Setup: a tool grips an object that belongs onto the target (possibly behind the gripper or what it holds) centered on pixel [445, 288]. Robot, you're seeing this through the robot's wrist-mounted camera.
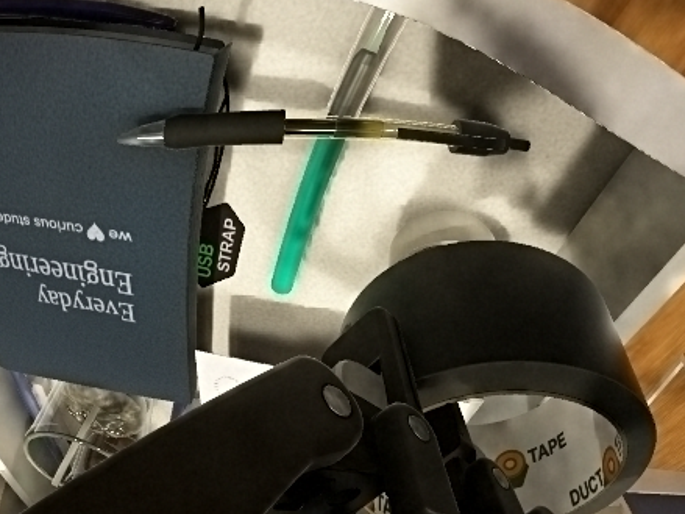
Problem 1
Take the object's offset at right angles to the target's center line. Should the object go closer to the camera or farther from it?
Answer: Farther

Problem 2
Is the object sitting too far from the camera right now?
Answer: No

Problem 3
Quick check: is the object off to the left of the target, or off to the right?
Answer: It's off to the right.

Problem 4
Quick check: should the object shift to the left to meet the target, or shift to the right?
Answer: It should shift to the left.

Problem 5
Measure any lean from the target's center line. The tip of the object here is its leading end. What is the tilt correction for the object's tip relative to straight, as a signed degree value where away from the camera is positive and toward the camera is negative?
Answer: -4°

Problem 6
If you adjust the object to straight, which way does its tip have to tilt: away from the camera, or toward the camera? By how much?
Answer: Toward the camera, 4 degrees
